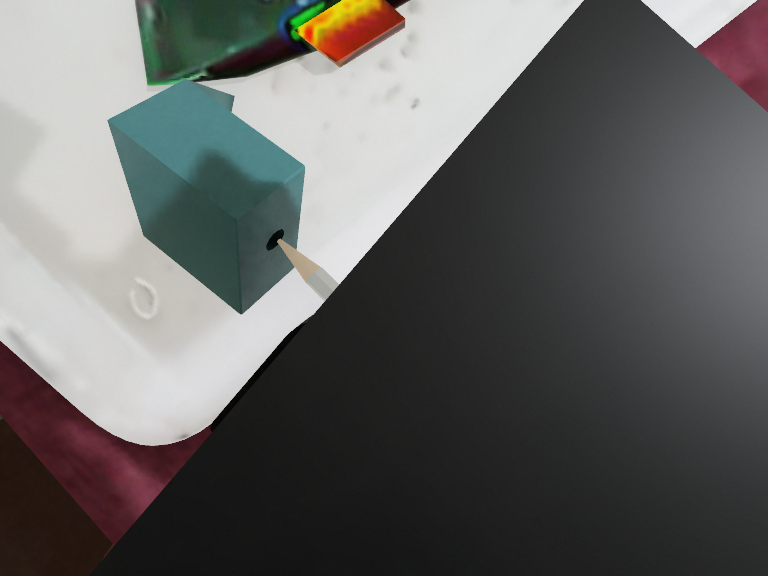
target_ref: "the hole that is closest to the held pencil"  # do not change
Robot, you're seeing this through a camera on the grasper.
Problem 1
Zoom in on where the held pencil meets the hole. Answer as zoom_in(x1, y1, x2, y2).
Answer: zoom_in(250, 200, 360, 310)
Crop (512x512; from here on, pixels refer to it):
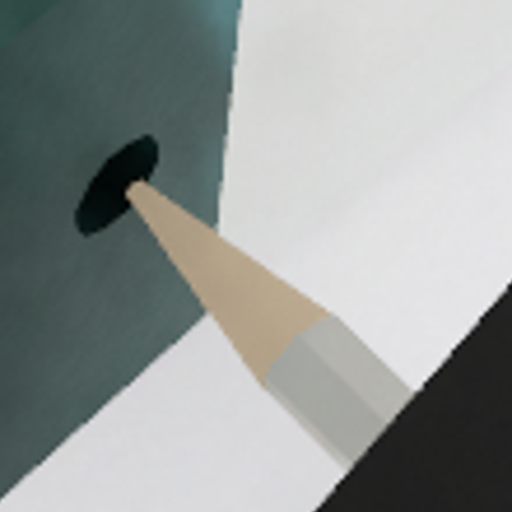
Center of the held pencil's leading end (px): [134, 187]
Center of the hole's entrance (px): [117, 185]
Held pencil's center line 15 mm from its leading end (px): [312, 365]
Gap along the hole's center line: 0.2 mm
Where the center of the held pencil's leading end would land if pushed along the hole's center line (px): [132, 186]
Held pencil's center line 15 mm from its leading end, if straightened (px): [334, 340]
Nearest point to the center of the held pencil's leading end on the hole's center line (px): [119, 187]

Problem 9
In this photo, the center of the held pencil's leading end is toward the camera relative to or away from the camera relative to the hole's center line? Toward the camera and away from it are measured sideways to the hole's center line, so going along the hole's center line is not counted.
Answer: Away

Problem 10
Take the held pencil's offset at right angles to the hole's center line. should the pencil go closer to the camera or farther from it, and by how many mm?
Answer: closer to the camera, 1.8 mm
